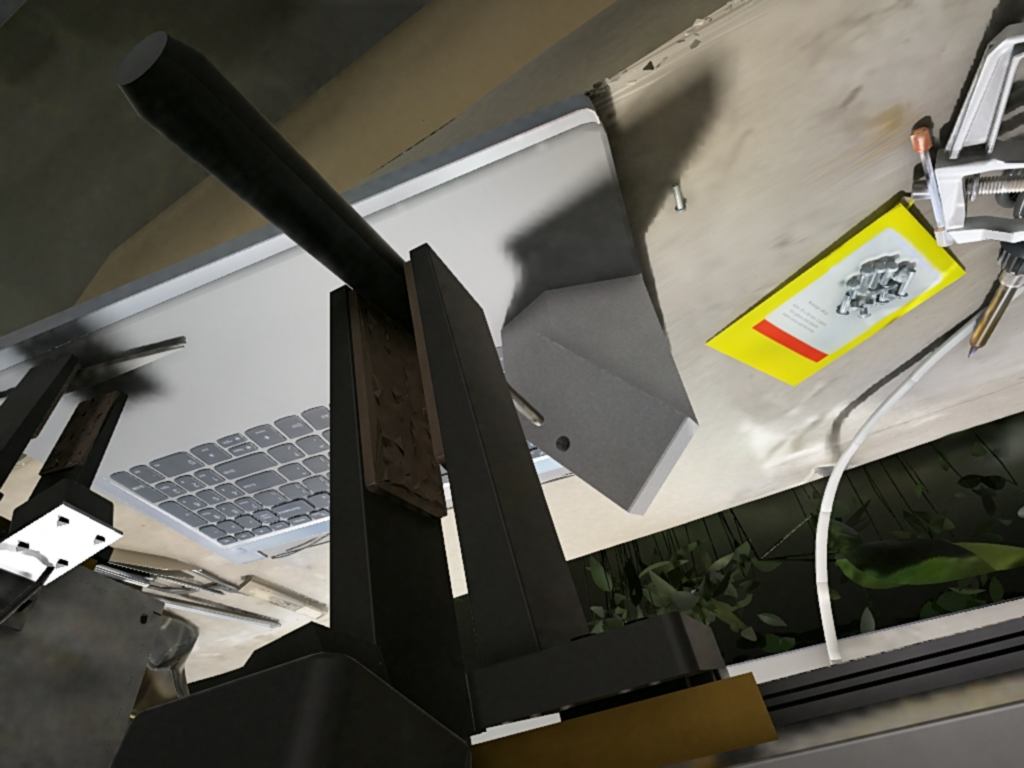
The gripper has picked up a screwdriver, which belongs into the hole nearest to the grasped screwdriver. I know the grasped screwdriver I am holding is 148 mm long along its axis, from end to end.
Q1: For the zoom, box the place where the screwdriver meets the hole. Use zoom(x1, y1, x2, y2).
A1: zoom(460, 370, 580, 490)
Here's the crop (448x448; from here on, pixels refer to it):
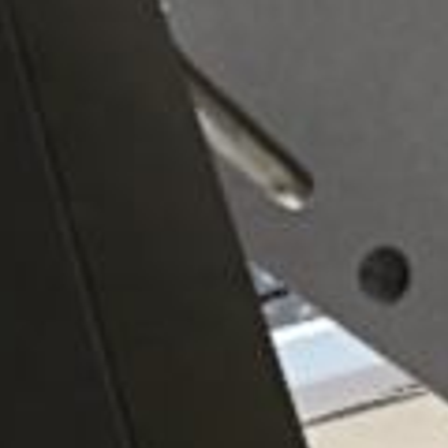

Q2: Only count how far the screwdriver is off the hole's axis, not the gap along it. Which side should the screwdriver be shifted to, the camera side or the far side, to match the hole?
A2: The far side, 0.7 mm.

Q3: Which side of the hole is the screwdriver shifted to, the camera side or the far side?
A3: The camera side, 0.7 mm.

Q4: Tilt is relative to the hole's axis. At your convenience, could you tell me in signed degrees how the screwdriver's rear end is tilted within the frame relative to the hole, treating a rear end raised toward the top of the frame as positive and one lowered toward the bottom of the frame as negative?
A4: +9°

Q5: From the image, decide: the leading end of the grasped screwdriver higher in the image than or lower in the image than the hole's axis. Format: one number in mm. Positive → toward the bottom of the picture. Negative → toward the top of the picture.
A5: -4.0

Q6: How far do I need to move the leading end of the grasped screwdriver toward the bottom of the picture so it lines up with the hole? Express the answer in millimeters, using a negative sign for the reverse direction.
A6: 4.0

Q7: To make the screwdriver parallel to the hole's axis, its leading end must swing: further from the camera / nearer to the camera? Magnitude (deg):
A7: Nearer, 3°

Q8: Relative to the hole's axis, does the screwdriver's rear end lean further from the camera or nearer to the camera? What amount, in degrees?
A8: Nearer, 3°

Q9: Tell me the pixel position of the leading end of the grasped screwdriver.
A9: [311, 202]

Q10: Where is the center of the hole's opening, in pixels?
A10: [384, 276]

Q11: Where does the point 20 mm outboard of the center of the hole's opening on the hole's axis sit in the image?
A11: [294, 242]

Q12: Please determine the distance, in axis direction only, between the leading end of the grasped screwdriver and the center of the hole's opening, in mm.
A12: 21.1 mm

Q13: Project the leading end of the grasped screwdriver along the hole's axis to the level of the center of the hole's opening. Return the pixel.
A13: [404, 242]
